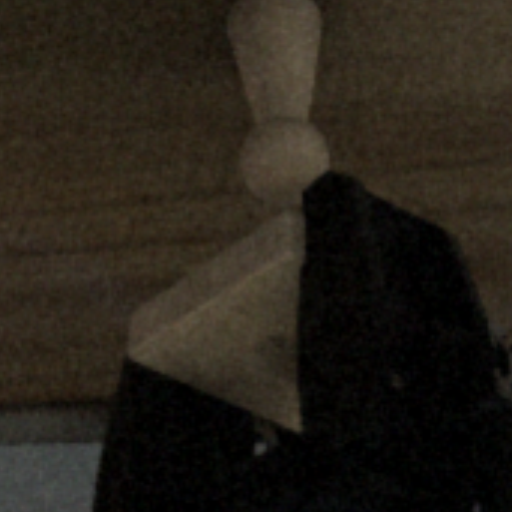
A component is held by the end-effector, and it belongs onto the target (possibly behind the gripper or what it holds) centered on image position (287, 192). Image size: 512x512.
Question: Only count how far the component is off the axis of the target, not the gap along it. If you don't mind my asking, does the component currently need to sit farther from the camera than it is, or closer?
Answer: farther
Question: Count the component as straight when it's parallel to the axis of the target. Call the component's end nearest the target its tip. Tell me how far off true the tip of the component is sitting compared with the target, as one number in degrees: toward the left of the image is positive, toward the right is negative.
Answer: -3°
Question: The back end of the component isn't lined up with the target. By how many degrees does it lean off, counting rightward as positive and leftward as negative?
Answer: -3°
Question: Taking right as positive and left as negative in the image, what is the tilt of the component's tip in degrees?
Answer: 3°
